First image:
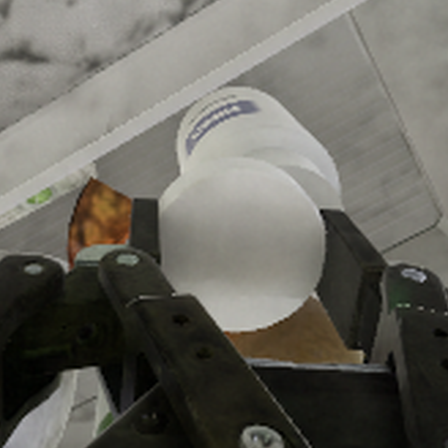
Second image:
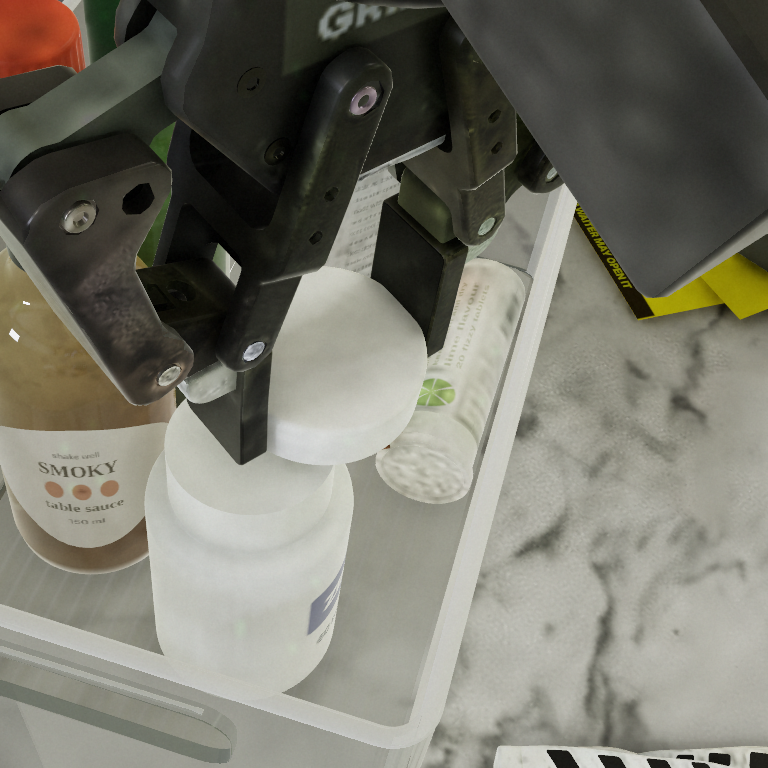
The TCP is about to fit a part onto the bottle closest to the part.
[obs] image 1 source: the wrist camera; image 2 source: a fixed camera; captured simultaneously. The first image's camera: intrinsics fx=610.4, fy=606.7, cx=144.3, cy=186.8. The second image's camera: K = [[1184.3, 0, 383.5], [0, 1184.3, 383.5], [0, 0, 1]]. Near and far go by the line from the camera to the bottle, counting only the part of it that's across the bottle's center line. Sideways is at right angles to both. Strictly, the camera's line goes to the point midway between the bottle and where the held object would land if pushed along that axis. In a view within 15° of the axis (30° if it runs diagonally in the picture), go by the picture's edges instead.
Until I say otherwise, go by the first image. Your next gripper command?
Swing the part's back end 4° away from the viewer, pivoting on its leading end. Move the part 13.7 mm to the right and 10.3 mm away from the viewer. Then slide it straight on.
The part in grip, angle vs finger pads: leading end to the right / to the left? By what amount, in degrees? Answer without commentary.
0°
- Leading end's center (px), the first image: (231, 236)
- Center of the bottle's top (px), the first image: (278, 227)
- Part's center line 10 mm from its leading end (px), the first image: (237, 249)
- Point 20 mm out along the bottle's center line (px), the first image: (294, 256)
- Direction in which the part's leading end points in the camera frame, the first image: [-0.01, -0.28, 0.96]
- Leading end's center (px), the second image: (318, 378)
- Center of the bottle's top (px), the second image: (251, 441)
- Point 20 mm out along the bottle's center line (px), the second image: (252, 389)
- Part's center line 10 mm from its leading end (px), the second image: (323, 353)
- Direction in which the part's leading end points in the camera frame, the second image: [-0.15, 0.56, 0.82]
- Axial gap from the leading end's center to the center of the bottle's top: 14.3 mm
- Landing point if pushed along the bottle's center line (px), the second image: (315, 414)
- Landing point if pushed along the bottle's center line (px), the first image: (225, 216)
